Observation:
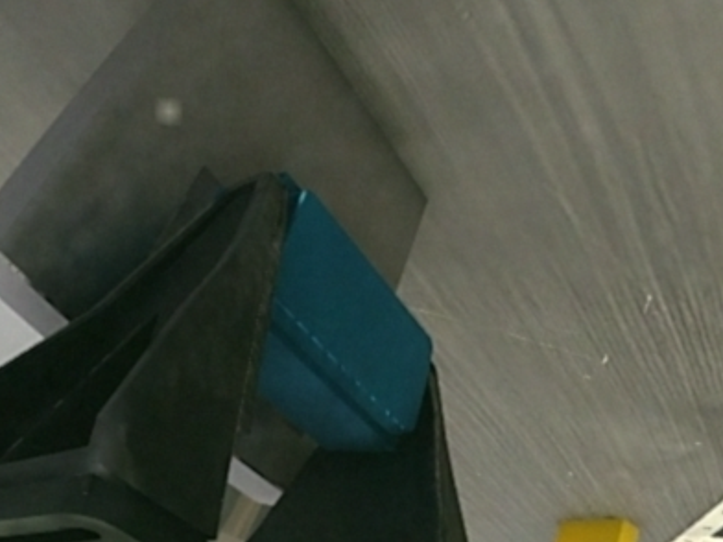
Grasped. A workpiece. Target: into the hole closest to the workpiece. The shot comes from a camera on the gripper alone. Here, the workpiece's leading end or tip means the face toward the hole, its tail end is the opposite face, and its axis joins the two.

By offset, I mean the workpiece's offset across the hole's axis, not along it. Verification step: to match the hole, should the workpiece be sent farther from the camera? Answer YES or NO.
YES

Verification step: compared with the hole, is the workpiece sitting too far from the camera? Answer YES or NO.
NO

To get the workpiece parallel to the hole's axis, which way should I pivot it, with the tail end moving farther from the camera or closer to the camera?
Closer

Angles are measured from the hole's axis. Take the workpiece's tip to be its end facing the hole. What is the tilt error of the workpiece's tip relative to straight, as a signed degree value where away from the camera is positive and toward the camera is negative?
-2°
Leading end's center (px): (276, 330)
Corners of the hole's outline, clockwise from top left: (204, 163), (347, 328), (301, 439), (130, 284)
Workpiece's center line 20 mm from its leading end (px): (348, 322)
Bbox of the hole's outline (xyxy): [130, 163, 347, 439]
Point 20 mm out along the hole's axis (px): (320, 310)
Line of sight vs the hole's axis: 47°
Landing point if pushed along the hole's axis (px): (245, 329)
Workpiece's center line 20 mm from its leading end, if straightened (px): (347, 330)
